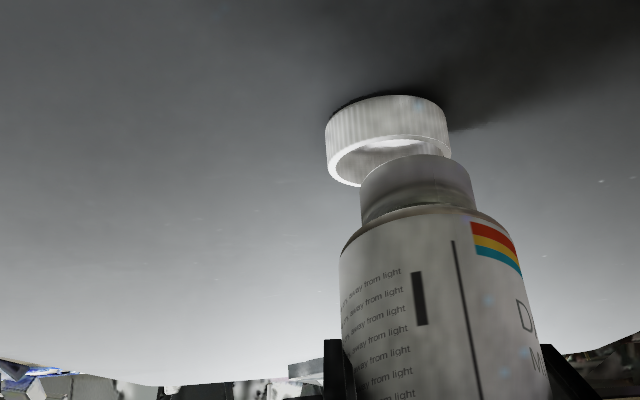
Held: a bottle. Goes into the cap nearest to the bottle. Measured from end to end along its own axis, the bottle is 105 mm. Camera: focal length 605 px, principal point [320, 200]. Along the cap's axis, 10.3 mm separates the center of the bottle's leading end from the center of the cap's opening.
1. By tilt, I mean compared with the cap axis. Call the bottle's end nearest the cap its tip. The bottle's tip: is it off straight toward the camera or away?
Away, by 15.7°.
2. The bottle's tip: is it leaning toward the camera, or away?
away
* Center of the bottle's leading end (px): [414, 190]
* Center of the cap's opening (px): [389, 164]
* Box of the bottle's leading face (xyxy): [359, 154, 470, 222]
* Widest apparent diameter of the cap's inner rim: 109 px
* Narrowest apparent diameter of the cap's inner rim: 45 px
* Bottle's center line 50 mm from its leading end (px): [436, 339]
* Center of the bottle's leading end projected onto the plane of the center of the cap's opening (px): [410, 161]
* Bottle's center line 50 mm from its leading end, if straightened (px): [436, 353]
